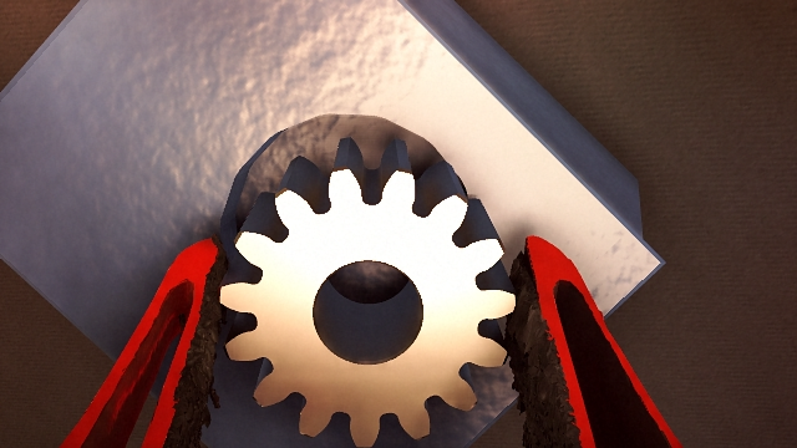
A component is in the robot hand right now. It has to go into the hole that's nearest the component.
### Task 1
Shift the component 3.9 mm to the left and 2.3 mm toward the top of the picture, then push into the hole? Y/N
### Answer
No. Tilt the component's rear end 4° to the left and 4° toward the top of the picture, pivoting on its leading end. Then make that move, and slide it straight in.
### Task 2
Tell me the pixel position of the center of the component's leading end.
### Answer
[368, 261]
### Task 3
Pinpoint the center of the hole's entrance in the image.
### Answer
[347, 242]
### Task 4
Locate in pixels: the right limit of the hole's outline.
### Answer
[477, 243]
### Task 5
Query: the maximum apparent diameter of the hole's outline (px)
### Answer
258 px
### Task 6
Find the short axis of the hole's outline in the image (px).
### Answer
249 px
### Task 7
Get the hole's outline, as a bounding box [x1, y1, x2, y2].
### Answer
[220, 114, 476, 366]
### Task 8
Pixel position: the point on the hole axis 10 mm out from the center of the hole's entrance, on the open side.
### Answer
[341, 254]
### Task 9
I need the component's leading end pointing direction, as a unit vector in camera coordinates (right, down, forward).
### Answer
[-0.03, -0.25, 0.97]
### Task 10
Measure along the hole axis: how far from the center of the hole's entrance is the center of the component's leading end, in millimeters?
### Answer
Can't tell exactly when looking along the axis: roughly 0 to 9 mm. A side view would settle it.
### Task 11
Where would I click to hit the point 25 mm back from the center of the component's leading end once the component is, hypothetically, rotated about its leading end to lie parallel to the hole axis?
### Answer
[354, 299]
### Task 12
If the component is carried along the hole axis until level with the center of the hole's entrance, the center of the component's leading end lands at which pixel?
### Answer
[370, 255]
